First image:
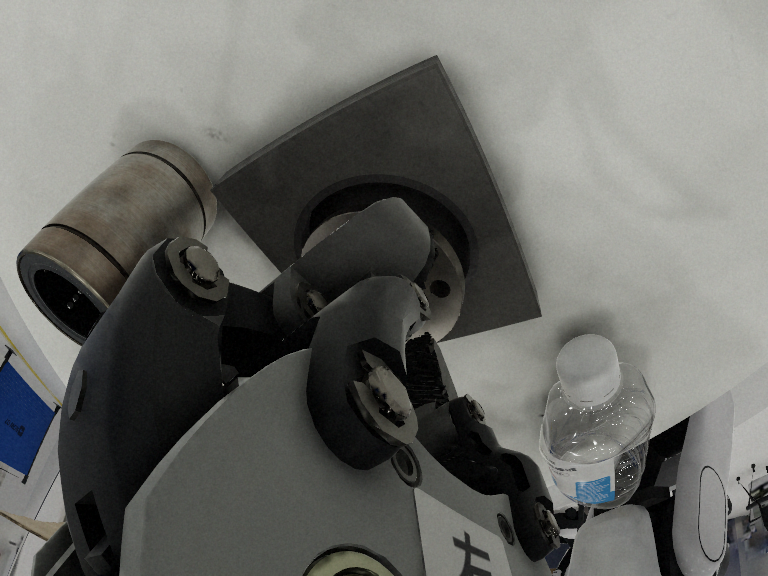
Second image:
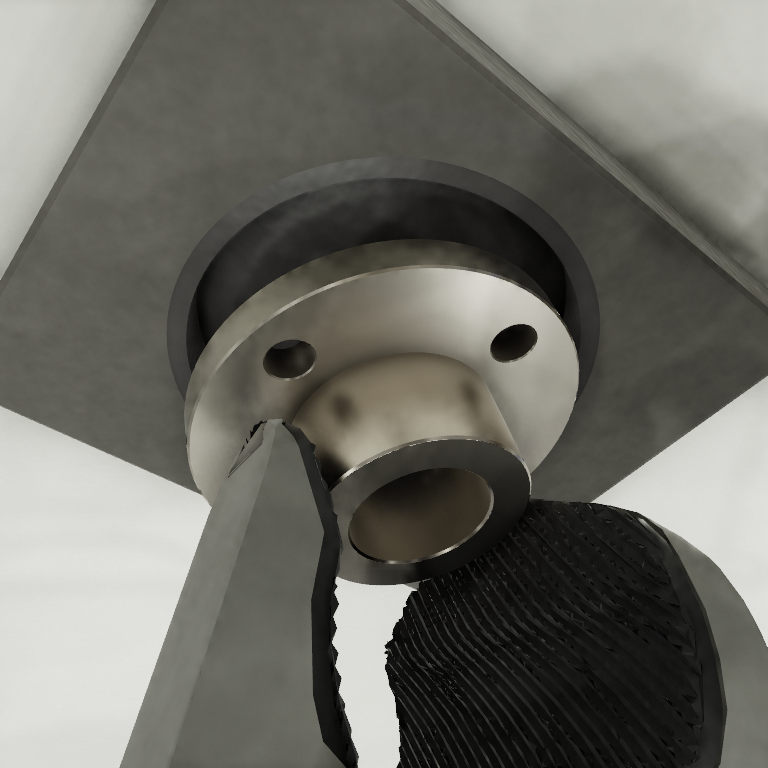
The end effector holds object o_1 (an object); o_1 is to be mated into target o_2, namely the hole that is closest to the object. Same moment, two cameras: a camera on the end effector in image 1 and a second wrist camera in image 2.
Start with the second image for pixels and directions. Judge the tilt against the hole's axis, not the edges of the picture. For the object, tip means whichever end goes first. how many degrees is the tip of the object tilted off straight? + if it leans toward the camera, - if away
+4°
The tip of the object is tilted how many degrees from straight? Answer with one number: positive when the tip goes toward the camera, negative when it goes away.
+4°
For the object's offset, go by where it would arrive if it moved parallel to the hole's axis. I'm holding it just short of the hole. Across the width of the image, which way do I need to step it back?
To the right.
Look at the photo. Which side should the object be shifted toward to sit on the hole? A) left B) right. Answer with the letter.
B
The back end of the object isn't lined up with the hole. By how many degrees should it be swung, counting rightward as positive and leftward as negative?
-12°
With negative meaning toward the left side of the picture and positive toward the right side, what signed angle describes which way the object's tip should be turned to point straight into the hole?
+12°
